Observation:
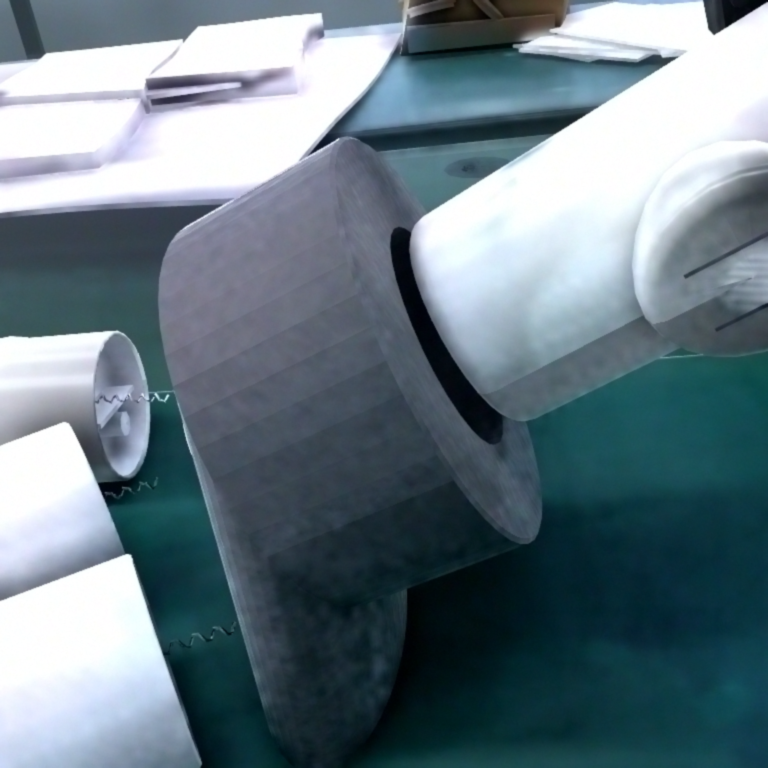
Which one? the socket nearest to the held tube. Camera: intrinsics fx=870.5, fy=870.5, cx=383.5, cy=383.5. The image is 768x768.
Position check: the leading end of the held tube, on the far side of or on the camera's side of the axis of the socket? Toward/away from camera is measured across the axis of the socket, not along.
Far side

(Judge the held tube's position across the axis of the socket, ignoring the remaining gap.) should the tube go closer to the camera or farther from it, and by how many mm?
closer to the camera, 6 mm

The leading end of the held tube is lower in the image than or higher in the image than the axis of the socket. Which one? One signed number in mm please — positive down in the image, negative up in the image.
0

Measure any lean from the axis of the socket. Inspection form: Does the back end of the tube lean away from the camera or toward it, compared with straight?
The back end leans 4° toward the camera.

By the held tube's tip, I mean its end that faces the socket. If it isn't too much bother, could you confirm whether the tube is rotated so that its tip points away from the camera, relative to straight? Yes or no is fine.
Yes

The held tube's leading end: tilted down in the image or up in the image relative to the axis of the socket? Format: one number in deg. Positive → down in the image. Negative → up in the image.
4

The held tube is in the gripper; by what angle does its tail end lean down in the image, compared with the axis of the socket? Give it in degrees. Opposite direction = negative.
-4

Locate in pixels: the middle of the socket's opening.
(449, 334)

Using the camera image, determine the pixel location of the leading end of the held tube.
(466, 324)

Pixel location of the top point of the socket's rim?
(399, 226)

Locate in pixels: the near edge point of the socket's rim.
(421, 348)

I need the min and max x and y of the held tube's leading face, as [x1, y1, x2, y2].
[404, 228, 523, 423]

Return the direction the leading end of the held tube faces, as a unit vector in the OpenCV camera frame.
[-0.81, 0.44, 0.38]

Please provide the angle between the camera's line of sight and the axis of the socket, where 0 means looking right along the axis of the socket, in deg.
77

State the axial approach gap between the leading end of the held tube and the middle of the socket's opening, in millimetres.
3

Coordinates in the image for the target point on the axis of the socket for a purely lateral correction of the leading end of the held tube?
(462, 329)

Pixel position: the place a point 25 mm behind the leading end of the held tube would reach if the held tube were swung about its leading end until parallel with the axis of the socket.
(584, 269)

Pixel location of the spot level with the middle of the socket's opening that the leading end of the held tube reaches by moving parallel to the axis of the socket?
(455, 330)
